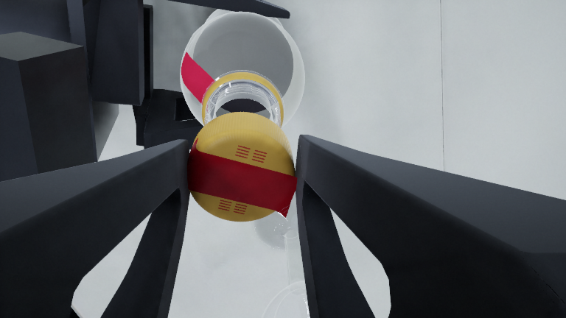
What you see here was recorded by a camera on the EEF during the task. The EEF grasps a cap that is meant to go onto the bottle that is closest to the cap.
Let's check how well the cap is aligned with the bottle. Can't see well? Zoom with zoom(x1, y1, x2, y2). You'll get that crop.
zoom(120, 40, 300, 220)
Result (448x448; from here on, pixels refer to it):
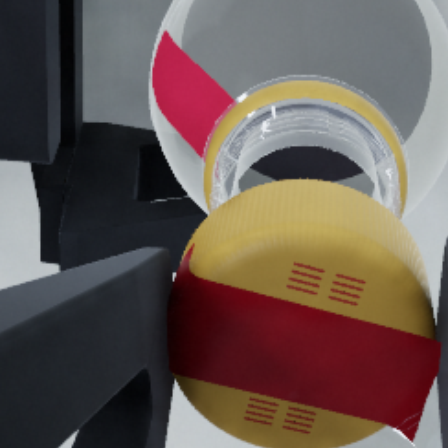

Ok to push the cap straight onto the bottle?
Yes. It's lined up and straight, so guide it straight on.

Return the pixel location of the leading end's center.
(304, 294)

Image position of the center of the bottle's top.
(306, 220)

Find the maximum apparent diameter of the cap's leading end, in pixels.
250

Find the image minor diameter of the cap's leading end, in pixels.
216

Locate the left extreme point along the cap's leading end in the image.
(177, 290)

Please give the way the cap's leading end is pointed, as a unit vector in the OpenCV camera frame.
[-0.08, -0.48, 0.87]

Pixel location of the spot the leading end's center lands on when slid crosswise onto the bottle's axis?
(304, 292)

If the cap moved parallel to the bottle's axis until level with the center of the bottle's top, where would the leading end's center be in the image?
(307, 222)

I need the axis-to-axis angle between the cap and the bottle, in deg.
0.2

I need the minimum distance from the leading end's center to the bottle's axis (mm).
0.4
